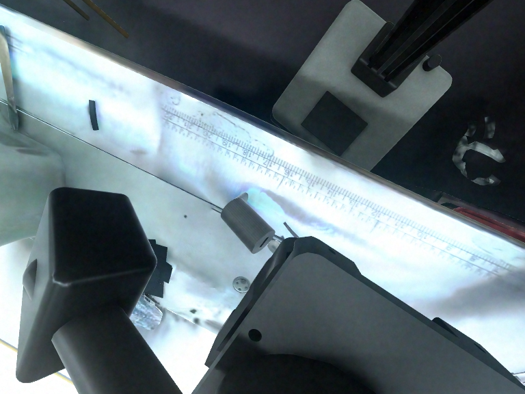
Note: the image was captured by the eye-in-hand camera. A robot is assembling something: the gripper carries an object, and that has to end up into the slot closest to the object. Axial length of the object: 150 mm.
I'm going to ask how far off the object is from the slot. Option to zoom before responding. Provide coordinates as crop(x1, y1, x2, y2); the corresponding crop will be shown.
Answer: crop(220, 190, 320, 290)
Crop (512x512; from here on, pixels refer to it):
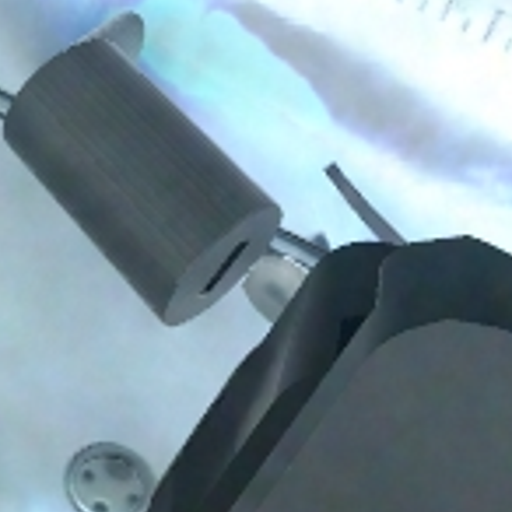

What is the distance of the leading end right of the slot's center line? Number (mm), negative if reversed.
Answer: 4

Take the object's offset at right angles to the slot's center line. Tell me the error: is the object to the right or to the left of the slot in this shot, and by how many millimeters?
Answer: To the right, 4 millimeters

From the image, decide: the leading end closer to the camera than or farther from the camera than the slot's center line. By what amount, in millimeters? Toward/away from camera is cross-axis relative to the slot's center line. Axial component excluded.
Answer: Unclear from this view: probably between 4 mm closer and 6 mm farther. I'd look again from closer, or from another side.

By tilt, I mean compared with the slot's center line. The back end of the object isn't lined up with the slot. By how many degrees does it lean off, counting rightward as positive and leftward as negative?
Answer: +6°

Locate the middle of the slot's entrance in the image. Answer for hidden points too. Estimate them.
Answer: (225,267)

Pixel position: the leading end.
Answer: (253,267)

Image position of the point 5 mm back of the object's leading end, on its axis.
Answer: (276,286)

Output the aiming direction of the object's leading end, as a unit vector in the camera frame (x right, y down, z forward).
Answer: [-0.76, -0.56, 0.34]

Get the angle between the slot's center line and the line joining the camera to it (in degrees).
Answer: 75°

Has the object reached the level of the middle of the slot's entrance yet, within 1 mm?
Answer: no

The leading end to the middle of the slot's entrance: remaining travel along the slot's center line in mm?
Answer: 4 mm

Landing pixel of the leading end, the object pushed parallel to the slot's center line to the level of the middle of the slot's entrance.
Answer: (239,252)

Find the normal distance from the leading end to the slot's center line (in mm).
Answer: 4 mm

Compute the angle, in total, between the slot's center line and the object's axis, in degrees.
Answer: 8°
